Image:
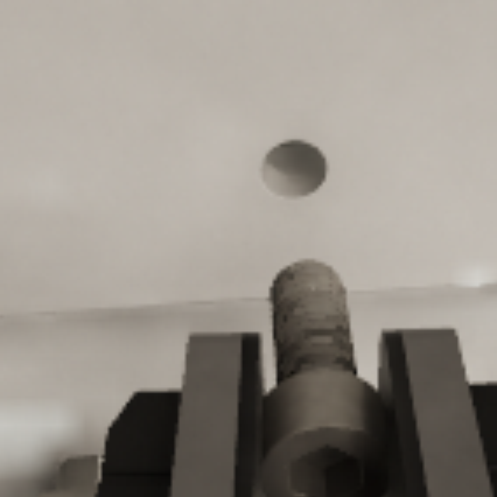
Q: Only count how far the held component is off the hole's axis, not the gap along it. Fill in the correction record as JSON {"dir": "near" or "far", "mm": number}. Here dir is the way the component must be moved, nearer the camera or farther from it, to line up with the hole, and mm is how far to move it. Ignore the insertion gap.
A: {"dir": "far", "mm": 6.6}
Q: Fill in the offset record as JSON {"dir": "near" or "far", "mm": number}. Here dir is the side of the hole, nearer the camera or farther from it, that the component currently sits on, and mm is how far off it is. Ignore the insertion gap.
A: {"dir": "near", "mm": 6.6}
